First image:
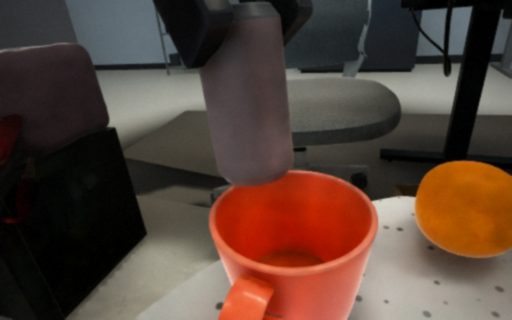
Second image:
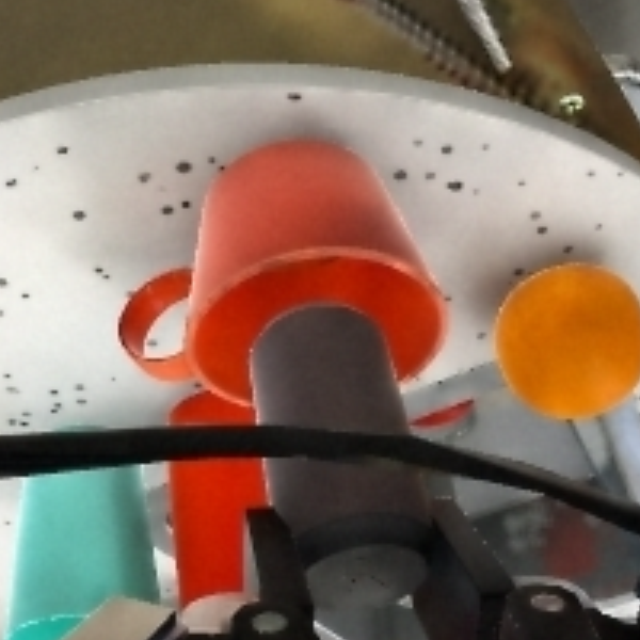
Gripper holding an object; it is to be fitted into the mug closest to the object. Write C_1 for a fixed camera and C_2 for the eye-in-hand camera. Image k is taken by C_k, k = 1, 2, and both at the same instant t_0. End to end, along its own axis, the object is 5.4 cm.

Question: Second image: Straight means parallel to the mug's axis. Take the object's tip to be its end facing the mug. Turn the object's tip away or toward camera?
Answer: toward
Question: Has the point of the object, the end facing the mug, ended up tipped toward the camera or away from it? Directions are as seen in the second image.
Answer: Away from it
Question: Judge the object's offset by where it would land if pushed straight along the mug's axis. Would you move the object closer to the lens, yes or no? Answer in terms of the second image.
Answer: No
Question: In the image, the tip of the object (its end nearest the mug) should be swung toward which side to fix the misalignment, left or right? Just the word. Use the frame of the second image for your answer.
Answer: right
